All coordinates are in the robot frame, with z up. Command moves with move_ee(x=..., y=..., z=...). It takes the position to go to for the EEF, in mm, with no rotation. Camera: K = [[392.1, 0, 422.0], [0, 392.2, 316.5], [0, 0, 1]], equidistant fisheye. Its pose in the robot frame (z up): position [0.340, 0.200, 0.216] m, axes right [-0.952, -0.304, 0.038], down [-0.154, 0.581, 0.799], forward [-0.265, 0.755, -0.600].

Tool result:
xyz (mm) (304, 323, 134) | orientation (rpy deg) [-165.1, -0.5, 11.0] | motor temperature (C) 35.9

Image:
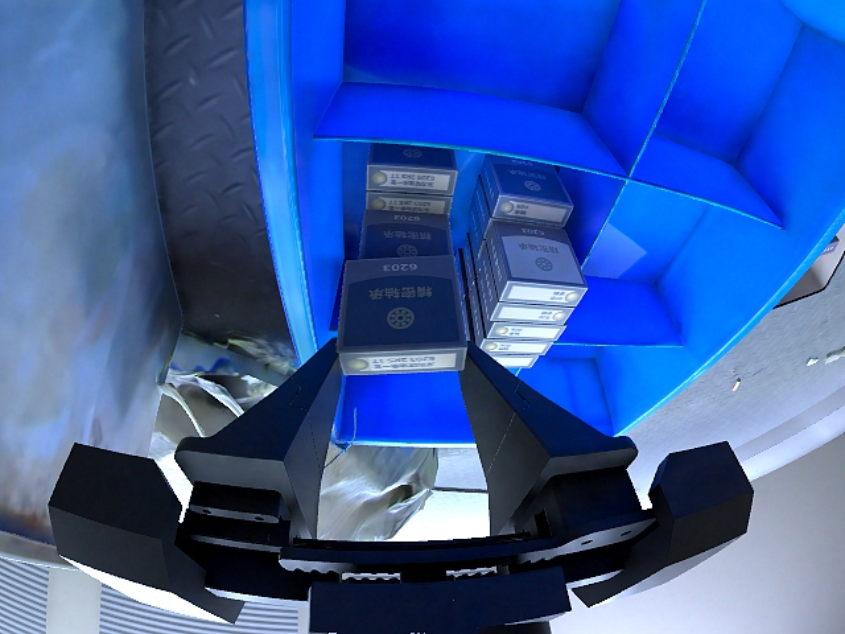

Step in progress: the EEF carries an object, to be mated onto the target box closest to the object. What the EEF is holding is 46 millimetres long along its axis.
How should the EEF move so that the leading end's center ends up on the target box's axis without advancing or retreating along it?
move_ee(x=299, y=324, z=134)
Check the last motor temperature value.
35.9 C
